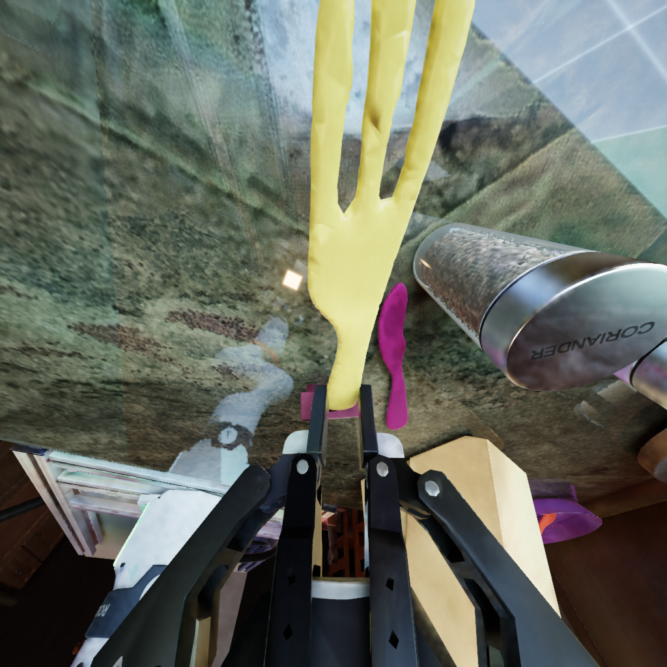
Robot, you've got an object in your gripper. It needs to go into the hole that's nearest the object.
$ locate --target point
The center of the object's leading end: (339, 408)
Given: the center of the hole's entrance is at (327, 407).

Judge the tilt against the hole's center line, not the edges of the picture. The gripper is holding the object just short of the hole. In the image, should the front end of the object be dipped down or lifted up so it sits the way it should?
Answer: up
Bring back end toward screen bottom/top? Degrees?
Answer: Toward screen bottom, 13°
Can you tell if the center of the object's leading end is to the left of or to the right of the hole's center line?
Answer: right
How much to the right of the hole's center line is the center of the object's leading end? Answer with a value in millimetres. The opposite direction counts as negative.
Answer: 8.7
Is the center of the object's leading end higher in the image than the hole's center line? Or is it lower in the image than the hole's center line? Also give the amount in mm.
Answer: lower, 0.8 mm
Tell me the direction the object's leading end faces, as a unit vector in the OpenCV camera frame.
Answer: [-0.01, 0.60, 0.80]
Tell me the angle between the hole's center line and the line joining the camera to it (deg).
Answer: 4°
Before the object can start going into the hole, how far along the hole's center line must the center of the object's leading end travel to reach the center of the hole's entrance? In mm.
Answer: Hard to tell from nearly end-on: roughly 0 to 11 mm. A look from the side would help.
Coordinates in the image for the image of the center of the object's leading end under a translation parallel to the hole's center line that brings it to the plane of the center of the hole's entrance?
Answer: (339, 408)
